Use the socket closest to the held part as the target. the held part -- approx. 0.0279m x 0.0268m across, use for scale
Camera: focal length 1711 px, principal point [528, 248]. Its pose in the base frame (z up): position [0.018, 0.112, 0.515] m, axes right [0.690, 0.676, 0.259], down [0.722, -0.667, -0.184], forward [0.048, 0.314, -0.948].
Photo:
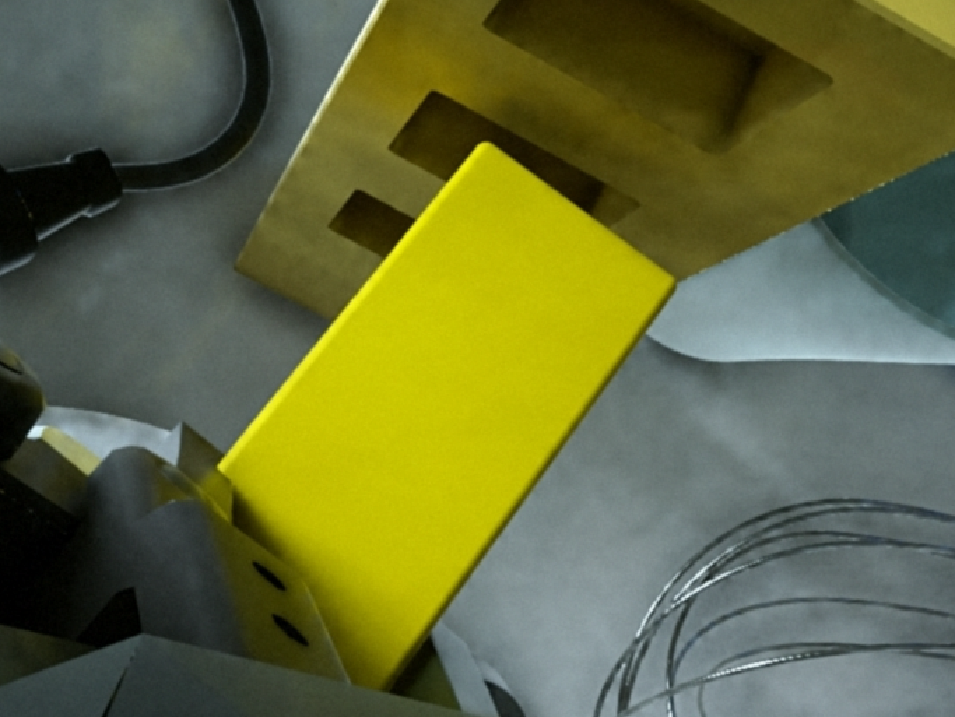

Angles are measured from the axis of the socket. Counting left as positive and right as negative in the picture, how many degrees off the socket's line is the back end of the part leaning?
11.1°
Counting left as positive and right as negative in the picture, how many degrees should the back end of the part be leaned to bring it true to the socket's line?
-11.1°
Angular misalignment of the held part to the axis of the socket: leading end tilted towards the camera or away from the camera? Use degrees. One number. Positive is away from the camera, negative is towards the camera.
6.2
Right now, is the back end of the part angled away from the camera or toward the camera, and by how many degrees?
Toward the camera, 6.2 degrees
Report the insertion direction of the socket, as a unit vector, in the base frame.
[-0.32, 0.95, 0.00]
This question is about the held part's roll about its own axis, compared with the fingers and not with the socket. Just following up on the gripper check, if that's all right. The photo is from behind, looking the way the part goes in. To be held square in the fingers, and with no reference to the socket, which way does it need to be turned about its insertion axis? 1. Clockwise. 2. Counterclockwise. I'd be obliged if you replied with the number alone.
1
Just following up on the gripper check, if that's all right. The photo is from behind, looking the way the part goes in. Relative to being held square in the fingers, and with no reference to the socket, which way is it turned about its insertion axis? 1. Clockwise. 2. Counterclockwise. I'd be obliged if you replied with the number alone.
2
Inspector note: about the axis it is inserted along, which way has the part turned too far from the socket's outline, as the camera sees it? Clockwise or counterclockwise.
counterclockwise
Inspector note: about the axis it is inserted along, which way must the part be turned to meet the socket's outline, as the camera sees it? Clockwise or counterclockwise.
clockwise
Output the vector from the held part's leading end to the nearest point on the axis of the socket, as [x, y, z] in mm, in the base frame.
[-7.1, -2.4, -13.2]
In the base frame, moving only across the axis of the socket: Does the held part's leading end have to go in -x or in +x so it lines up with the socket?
-x
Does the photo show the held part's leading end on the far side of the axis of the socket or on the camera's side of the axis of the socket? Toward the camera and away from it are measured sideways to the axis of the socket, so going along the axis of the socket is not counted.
Camera's side
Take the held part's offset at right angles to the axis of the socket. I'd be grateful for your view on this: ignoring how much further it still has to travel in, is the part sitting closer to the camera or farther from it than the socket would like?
closer
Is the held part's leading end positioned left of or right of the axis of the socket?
Right
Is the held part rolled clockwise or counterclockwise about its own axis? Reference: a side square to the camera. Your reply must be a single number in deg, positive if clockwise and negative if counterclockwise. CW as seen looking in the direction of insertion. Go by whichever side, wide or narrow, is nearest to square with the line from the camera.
-2.3
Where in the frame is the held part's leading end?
[558, 249]
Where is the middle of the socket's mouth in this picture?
[508, 175]
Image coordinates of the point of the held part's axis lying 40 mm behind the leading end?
[349, 523]
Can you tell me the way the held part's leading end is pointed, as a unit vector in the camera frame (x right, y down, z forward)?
[0.57, -0.73, 0.38]
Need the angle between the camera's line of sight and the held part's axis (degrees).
67.2 degrees
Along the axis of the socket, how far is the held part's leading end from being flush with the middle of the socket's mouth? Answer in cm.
0.95 cm
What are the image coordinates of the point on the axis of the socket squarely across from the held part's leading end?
[475, 240]
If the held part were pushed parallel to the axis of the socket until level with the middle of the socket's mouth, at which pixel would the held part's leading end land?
[591, 180]
